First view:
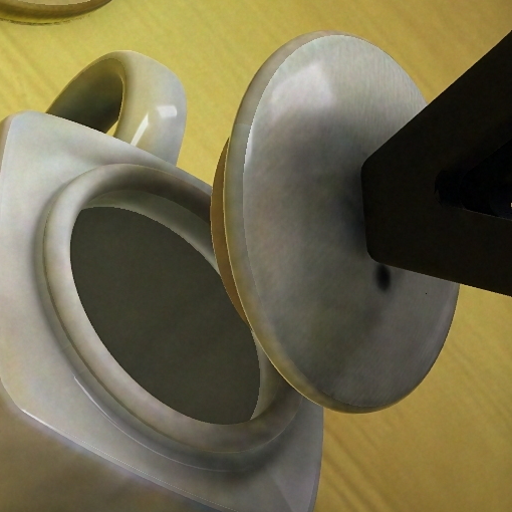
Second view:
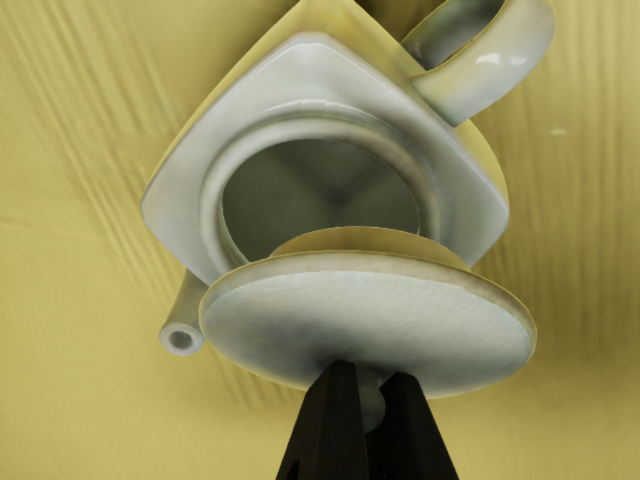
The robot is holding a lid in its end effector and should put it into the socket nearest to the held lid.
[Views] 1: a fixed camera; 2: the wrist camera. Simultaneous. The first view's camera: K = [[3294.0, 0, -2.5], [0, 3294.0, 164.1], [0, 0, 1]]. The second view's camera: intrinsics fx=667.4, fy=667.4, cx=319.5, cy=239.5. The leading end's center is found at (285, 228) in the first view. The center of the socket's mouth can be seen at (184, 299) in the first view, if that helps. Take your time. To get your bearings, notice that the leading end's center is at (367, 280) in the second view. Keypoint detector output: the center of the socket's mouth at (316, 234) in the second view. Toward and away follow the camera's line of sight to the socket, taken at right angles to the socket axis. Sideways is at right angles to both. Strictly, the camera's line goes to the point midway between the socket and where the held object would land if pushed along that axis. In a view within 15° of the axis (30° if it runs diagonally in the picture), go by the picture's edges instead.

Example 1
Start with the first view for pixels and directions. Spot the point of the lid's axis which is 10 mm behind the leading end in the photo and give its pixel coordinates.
(341, 222)
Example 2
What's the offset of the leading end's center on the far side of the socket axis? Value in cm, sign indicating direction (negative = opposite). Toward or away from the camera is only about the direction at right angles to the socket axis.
1.05
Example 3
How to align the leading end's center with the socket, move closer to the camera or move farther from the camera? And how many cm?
closer, 1.05 cm
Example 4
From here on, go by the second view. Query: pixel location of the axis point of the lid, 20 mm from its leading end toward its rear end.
(360, 390)
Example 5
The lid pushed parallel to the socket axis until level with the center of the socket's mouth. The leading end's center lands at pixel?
(369, 234)
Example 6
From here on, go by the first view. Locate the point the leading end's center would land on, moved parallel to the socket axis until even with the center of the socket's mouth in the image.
(222, 278)
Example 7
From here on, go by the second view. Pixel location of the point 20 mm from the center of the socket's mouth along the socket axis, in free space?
(305, 298)
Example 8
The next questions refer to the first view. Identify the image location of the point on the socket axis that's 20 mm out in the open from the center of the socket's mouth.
(271, 231)
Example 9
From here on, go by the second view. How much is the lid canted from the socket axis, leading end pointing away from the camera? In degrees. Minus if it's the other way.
-25
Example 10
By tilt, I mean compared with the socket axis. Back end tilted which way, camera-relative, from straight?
Away from the camera.
